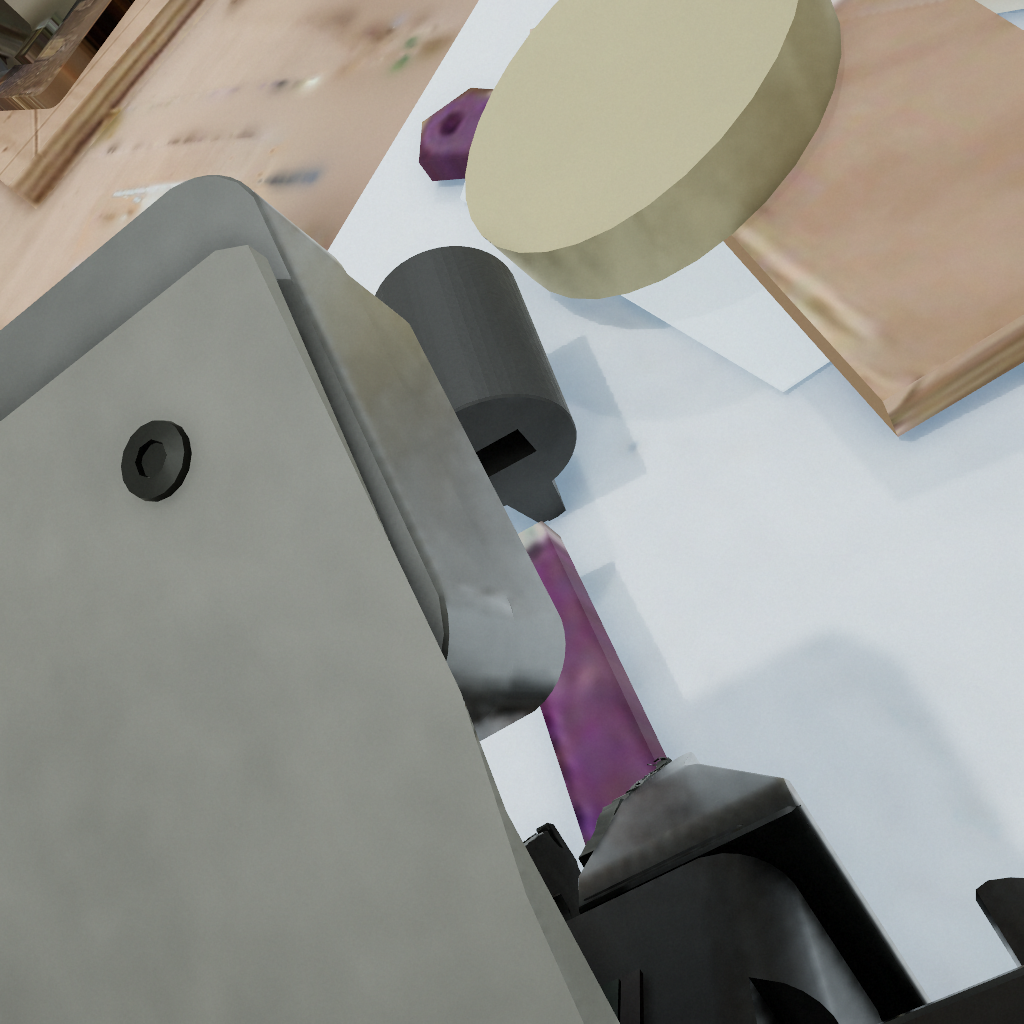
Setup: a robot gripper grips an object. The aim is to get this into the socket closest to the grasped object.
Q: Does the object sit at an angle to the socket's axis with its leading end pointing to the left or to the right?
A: left
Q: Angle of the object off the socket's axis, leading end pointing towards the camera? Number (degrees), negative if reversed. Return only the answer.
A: -1
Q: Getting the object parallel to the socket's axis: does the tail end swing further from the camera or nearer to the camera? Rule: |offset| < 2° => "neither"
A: neither
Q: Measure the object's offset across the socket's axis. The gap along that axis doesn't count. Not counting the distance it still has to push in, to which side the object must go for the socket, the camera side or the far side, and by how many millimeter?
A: To the camera side, 9.3 mm.
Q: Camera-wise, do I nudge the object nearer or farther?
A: nearer
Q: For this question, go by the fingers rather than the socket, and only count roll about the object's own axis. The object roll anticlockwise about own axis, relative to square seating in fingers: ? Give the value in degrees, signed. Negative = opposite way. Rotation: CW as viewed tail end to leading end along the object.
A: 1
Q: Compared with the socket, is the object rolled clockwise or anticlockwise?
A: anticlockwise
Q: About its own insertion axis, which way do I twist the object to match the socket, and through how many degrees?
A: Clockwise, through 3 degrees.
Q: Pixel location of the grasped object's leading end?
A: (524, 541)
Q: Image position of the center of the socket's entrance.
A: (494, 458)
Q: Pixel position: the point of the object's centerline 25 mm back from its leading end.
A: (562, 637)
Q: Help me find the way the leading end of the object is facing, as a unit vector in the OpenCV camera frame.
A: [-0.30, -0.76, 0.57]
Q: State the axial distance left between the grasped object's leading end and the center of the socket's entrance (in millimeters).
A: 17.6 mm
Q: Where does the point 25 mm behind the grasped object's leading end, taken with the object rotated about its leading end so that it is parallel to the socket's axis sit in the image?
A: (556, 640)
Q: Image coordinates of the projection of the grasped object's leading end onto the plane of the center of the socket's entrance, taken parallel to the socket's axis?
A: (504, 480)
